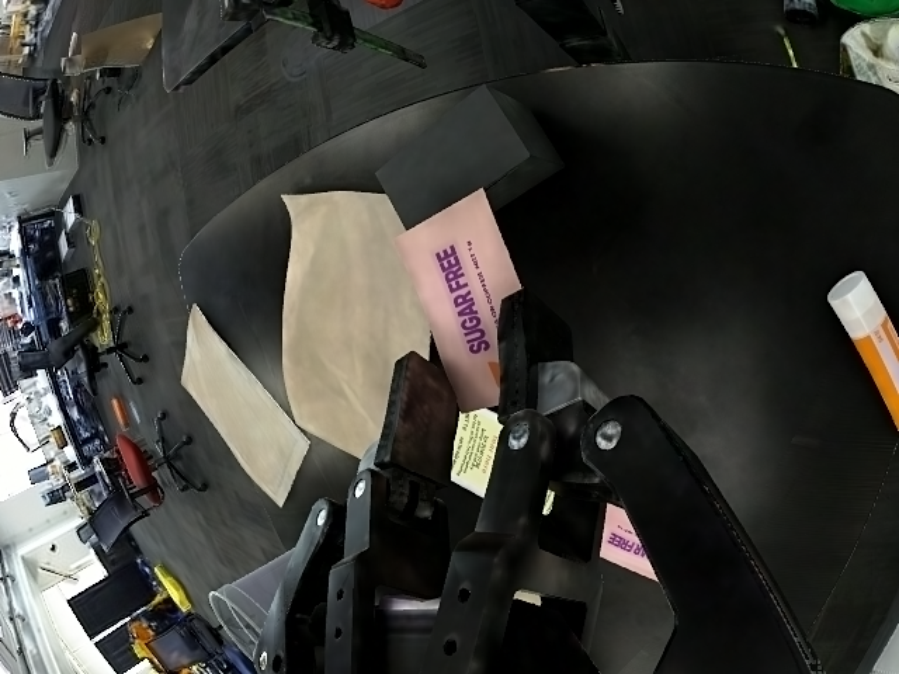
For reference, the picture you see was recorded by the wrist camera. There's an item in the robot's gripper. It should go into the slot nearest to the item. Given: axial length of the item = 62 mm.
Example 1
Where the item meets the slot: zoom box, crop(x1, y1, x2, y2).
crop(250, 120, 560, 430)
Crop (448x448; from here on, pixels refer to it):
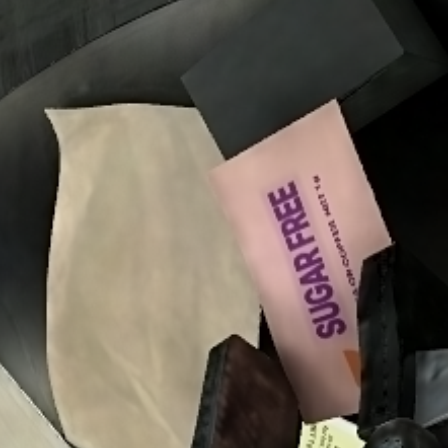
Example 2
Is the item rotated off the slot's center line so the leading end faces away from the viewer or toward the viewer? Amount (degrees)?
2 degrees away
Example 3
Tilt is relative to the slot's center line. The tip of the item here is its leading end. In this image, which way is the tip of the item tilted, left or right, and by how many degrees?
Right, 7 degrees
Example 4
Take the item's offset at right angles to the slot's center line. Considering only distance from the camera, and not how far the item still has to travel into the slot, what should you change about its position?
Move it farther from the camera
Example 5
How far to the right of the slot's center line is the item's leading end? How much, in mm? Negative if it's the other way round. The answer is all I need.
-12
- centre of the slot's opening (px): [319, 116]
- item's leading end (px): [268, 136]
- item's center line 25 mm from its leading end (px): [310, 246]
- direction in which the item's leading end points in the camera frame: [-0.35, -0.94, 0.02]
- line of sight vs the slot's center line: 76 degrees
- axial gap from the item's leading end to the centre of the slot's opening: 4 mm
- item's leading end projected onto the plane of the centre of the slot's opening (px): [258, 118]
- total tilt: 8 degrees
